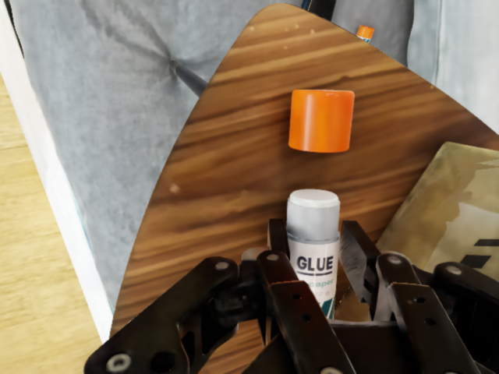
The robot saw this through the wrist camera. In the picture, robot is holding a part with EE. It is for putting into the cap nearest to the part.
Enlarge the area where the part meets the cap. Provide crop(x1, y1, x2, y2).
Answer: crop(200, 100, 420, 320)
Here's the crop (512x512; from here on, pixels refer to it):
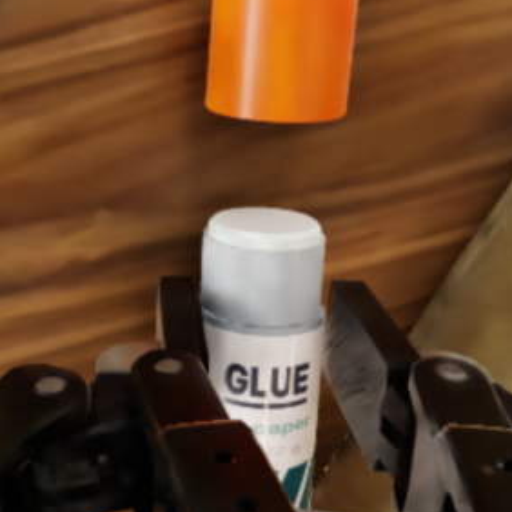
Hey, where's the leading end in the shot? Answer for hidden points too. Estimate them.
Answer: [264, 218]
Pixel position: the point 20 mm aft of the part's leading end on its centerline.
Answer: [259, 311]
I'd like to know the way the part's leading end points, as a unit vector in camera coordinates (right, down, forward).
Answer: [0.01, -0.97, -0.24]
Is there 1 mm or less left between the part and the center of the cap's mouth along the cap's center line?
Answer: no
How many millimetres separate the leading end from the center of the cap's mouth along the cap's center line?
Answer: 21.8 mm
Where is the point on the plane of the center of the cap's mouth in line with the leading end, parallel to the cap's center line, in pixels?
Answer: [273, 112]
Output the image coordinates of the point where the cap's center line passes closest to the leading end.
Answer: [266, 214]
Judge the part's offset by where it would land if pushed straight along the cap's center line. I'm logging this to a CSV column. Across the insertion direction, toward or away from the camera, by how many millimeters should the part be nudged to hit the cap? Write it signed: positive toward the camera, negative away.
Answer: -3.4
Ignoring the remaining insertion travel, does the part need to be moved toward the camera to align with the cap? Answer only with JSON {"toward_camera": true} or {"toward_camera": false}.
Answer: {"toward_camera": false}
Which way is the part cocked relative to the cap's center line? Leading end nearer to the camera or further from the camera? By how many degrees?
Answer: further, 3°
